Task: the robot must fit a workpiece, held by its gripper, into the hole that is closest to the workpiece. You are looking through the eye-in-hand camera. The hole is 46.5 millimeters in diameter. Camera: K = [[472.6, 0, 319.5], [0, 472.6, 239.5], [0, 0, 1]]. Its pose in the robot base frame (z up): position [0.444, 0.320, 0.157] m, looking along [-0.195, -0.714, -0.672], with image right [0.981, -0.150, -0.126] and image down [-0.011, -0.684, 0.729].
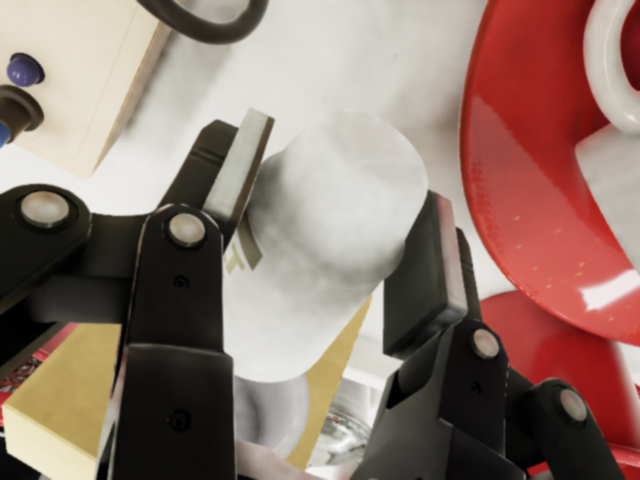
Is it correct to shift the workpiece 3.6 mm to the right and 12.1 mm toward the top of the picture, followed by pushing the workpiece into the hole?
No. That move goes the wrong way. Move the workpiece 3.6 mm to the right and 12.1 mm toward the bottom of the picture. Then push it straight in.
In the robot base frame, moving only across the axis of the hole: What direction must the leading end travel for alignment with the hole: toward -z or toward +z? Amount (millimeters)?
+z, 11.5 mm
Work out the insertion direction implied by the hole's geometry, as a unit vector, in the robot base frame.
[-0.57, -0.82, 0.00]
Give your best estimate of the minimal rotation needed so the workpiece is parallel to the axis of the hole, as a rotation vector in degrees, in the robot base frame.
[0, 0, 0]
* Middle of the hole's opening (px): (234, 388)
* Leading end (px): (261, 310)
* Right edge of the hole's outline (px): (297, 399)
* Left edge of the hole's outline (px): (165, 376)
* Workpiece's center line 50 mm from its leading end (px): (334, 208)
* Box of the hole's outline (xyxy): [163, 326, 296, 462]
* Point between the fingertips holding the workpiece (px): (335, 179)
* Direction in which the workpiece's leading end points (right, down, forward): [-0.43, 0.58, 0.70]
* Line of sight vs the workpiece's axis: 35 deg
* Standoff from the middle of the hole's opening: 33.2 mm
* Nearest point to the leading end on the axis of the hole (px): (269, 349)
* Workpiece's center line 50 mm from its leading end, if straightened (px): (335, 209)
